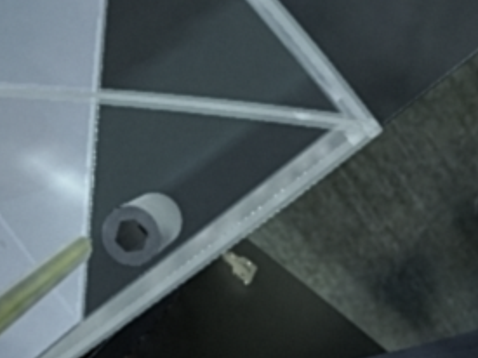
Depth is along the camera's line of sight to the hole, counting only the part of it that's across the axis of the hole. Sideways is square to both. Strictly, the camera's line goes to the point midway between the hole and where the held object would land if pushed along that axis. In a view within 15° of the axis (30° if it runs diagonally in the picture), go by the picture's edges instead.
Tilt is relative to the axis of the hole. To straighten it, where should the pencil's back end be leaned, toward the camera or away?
It should be leaned away from the camera.
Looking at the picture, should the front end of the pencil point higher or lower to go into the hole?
lower
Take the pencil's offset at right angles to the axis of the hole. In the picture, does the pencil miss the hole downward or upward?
It misses upward in the picture.
